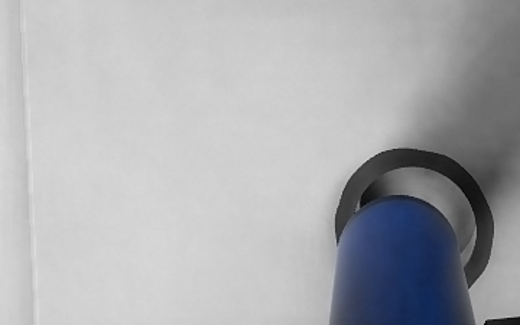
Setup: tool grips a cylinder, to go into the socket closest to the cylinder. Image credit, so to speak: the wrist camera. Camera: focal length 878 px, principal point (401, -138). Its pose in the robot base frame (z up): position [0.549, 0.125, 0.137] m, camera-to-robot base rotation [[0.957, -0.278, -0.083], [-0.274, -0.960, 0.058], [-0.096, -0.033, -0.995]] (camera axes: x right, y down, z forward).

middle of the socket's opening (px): (414, 229)
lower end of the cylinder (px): (398, 255)
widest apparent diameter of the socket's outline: 127 px
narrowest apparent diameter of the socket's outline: 121 px
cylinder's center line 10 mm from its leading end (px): (399, 290)
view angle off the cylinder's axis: 22°
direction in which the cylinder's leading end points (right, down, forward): [-0.03, 0.03, 1.00]
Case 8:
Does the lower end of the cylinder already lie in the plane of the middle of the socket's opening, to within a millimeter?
no
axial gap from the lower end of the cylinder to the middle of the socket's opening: 7 mm
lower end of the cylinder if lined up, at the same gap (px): (409, 251)
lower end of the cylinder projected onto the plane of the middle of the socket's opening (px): (403, 232)
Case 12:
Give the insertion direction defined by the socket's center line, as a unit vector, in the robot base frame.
[0.00, 0.00, -1.00]
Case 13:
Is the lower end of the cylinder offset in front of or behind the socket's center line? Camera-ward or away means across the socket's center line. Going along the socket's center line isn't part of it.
behind
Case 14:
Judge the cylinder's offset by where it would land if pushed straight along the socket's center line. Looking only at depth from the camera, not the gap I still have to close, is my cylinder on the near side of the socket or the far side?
It's on the far side.
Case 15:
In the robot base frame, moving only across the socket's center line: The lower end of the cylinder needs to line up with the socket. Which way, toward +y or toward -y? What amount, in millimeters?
0 mm
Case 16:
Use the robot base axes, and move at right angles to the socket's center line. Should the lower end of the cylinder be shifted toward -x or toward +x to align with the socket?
+x
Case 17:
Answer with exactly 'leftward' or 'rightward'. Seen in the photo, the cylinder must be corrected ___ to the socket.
rightward
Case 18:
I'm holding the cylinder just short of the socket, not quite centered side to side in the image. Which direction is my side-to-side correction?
Rightward.
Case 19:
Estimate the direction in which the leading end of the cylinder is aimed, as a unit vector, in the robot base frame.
[-0.12, 0.03, -0.99]
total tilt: 7°
